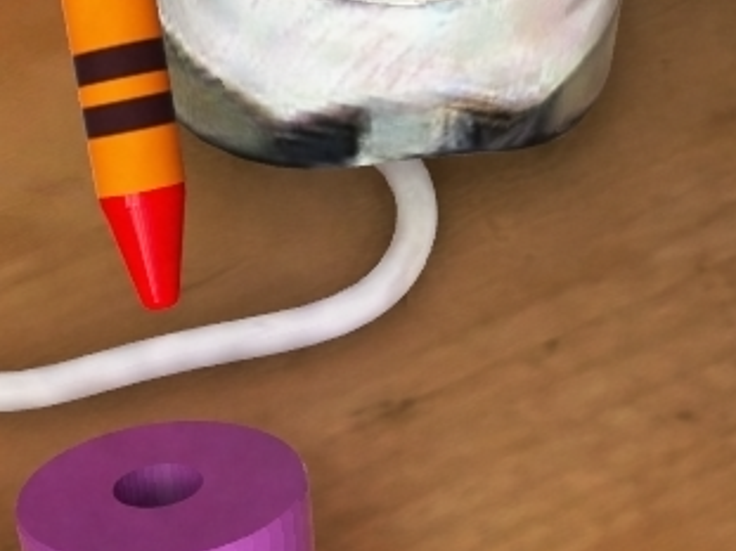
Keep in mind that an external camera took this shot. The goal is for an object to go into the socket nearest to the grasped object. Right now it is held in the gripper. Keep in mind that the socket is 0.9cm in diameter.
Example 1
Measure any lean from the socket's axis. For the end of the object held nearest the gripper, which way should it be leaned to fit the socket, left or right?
right

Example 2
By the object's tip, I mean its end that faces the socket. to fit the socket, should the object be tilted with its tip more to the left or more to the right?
left

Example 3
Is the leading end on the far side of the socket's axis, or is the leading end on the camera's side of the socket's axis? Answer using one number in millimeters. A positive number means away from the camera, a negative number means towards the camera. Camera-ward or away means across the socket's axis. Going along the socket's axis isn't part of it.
1.4

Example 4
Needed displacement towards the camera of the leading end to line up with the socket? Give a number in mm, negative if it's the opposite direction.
1.4

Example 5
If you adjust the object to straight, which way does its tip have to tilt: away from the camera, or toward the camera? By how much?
Away from the camera, 11 degrees

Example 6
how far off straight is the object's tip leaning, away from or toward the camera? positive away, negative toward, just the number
-11°

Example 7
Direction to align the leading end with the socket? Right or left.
Left

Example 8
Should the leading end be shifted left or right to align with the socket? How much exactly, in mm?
2.8 mm left

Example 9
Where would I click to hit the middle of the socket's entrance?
(157, 485)

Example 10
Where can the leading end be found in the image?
(162, 308)

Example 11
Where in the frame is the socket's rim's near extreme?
(160, 507)

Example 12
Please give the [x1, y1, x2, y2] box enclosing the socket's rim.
[112, 463, 203, 507]

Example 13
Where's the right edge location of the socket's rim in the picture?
(203, 478)

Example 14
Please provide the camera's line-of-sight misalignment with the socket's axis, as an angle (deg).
62

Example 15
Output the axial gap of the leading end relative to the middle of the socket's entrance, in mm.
17.9

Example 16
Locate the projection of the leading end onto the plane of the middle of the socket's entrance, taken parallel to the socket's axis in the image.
(185, 474)
